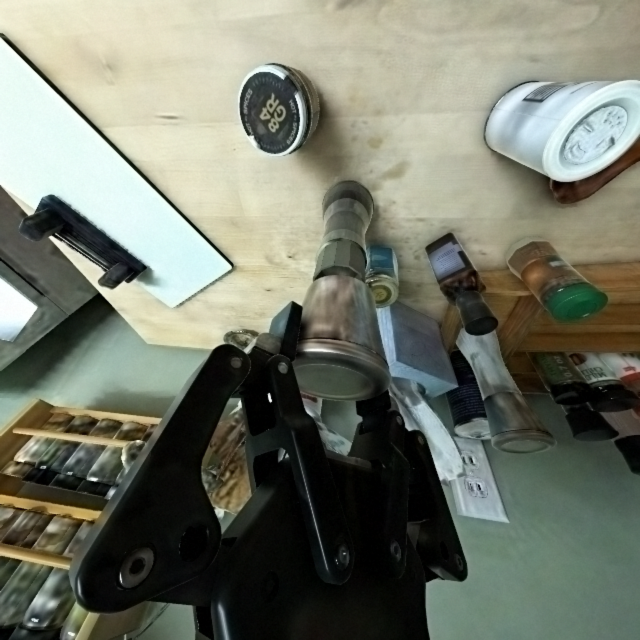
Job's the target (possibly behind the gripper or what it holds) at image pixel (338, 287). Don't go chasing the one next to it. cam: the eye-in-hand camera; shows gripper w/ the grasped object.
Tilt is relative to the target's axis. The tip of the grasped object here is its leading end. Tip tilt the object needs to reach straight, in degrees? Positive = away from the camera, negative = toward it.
+7.3°
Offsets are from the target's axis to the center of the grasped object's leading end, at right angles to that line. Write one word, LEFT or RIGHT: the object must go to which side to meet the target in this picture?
LEFT
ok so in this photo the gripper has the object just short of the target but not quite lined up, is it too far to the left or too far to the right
too far to the right
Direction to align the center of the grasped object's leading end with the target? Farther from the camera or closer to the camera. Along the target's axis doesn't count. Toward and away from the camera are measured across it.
Farther
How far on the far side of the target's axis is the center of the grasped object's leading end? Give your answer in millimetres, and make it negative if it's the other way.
-7.3
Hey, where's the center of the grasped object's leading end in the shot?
(339, 300)
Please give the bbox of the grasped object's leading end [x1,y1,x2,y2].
[306, 273, 375, 321]
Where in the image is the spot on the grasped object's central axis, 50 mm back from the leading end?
(332, 364)
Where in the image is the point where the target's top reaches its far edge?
(336, 306)
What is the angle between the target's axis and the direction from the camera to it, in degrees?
37.5°
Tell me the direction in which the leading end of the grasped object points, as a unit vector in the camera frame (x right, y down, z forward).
[0.14, -0.79, 0.59]
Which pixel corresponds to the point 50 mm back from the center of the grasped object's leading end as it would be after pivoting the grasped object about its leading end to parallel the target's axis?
(334, 359)
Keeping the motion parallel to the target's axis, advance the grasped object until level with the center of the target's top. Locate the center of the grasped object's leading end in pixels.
(341, 280)
